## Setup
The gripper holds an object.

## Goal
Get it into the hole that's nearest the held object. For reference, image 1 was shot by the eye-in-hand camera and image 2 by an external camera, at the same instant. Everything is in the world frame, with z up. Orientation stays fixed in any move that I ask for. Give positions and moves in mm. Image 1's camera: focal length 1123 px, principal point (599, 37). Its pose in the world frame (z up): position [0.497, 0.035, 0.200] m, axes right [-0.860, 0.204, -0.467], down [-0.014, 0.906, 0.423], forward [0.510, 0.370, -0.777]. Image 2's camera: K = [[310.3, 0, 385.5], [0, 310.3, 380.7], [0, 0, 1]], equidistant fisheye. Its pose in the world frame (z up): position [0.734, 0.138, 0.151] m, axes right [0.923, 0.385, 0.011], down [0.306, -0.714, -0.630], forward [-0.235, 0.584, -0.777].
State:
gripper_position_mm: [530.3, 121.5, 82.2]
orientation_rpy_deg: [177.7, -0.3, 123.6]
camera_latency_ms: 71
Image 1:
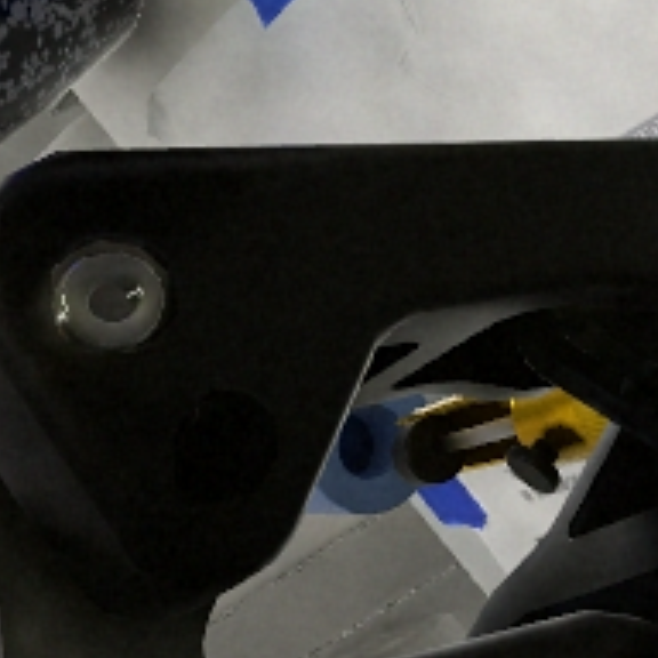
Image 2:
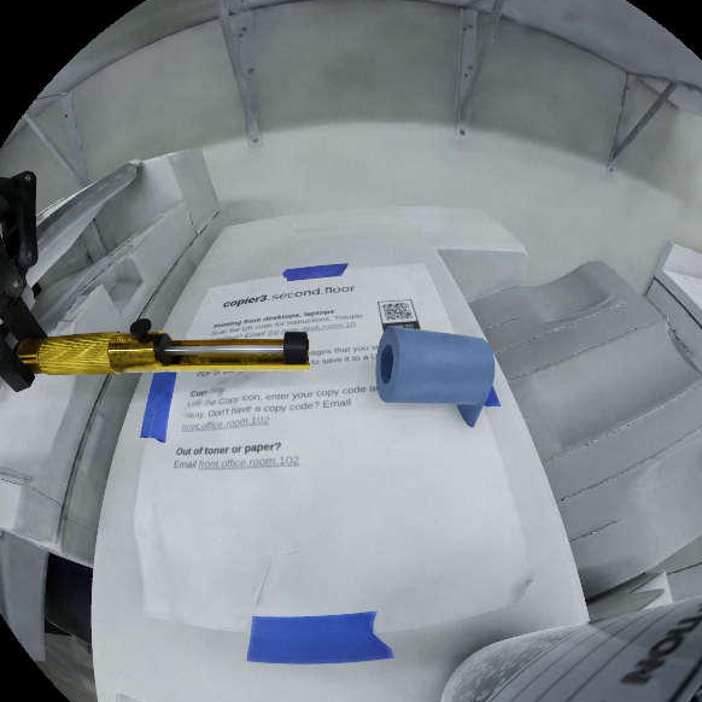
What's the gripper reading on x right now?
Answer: 530.3 mm
